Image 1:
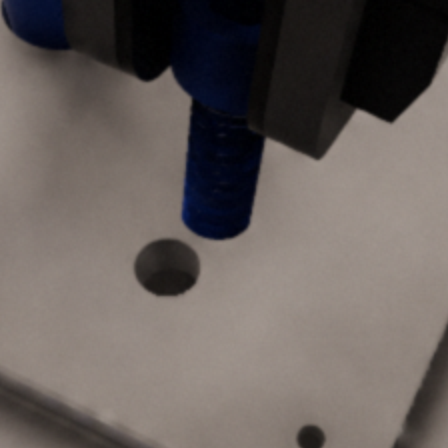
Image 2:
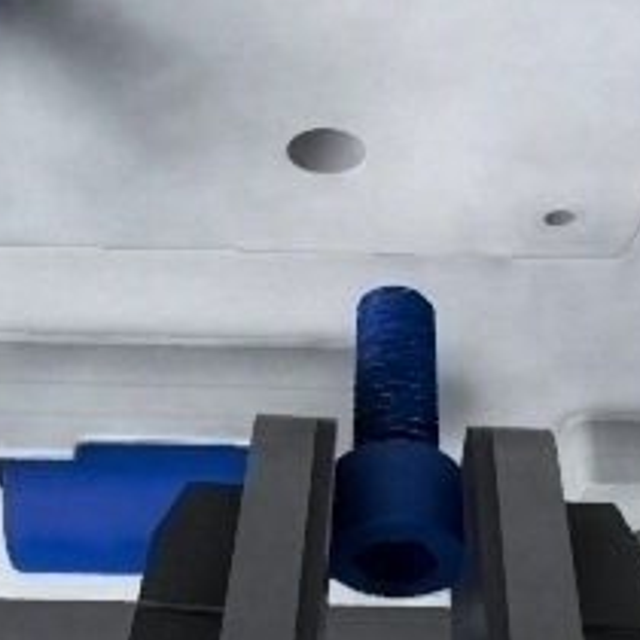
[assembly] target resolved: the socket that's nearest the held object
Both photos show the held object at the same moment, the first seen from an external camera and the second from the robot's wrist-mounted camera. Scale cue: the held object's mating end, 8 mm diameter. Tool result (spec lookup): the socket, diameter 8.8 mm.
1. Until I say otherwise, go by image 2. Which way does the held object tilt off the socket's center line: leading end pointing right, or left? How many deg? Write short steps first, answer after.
Leading end at [395, 310]
20 mm back along its center line: [396, 478]
If it were straight, that would be at [399, 503]
The difference has a component of 4.6 px left
At about 10.95 px/mm, that's 4.6 / 10.95 = 0.4 mm
Its tail end leans asin(0.4 / 20) = 1° that way, so its leading end points right
Answer: 1 deg right
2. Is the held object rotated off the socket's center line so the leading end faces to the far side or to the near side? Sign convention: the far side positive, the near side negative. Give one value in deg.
+15
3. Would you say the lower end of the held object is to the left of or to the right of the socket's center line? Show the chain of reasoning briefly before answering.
Leading end at [395, 310], socket at [327, 152]
Gap along the axis ≈ 20.0 mm
Pushed straight in, it lands at [393, 152]
Its miss has a component of 66.2 px right
Scale that way ≈ 8.8 px/mm
Offset = 66.2 / 8.8 = 7.5 mm
Answer: Right
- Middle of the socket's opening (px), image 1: [167, 267]
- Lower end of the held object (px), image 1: [216, 217]
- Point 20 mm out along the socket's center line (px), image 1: [158, 191]
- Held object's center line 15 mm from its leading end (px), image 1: [229, 116]
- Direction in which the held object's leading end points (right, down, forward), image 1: [-0.24, 0.59, 0.77]
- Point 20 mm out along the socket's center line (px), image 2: [323, 310]
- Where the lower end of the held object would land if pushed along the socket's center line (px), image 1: [216, 288]
